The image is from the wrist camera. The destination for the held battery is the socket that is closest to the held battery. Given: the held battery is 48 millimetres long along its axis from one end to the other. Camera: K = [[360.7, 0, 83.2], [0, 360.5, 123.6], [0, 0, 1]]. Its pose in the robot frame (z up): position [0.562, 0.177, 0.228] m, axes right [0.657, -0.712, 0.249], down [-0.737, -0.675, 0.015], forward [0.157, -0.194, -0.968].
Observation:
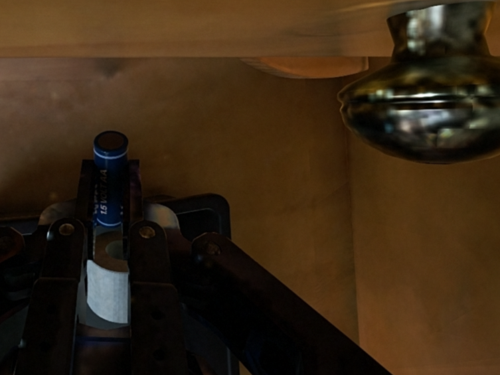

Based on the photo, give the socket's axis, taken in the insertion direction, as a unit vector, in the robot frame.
[-0.66, -0.71, -0.25]
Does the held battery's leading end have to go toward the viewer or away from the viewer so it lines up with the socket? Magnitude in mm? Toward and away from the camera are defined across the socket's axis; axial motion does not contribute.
0.0 mm
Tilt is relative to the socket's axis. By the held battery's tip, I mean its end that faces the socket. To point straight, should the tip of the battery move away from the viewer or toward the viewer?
toward
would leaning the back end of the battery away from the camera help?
yes
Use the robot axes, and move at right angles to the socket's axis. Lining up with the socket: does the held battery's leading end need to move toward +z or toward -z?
+z
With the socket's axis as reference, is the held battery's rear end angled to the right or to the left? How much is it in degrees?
left, 1 deg
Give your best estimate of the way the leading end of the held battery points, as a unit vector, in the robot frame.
[-0.48, -0.70, -0.54]
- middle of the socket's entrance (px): [121, 249]
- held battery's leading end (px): [110, 218]
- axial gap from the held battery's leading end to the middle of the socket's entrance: 17.2 mm
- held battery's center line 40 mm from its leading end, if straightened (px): [111, 139]
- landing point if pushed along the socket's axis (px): [109, 249]
